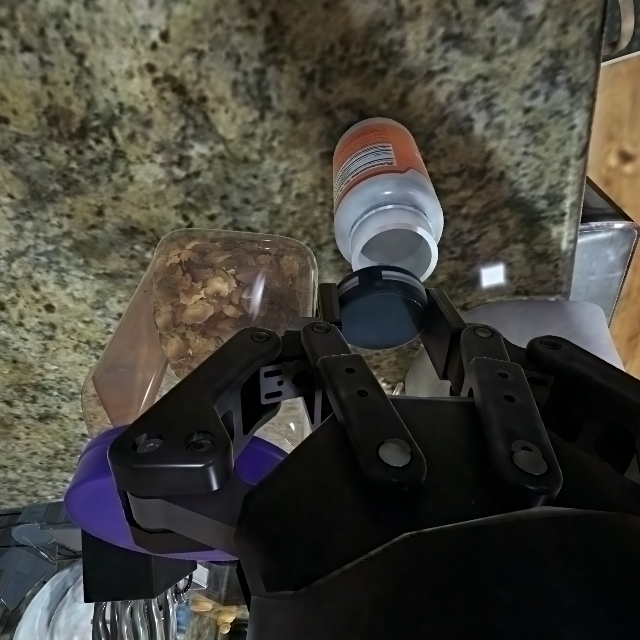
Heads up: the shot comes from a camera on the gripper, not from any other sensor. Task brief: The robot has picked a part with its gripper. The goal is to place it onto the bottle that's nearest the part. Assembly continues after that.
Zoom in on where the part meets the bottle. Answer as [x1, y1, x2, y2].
[240, 180, 470, 410]
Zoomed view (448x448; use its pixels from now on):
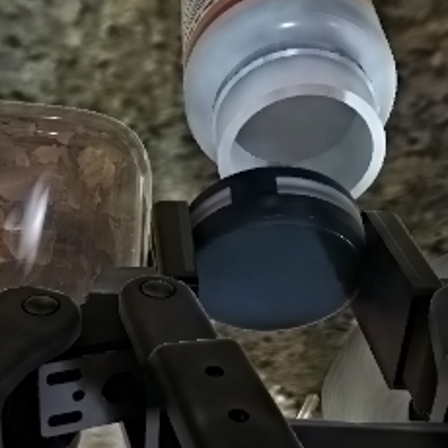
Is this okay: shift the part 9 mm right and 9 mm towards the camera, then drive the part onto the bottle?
No. Swing the part's tail end 7° towards the camera, pivoting on its leading end. Then make that move, and push it straight on.
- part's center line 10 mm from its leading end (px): (273, 266)
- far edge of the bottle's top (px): (309, 219)
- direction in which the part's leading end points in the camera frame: [0.00, -0.77, 0.64]
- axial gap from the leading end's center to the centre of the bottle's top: 12 mm
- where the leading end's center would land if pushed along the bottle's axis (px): (264, 196)
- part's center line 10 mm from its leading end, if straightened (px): (273, 262)
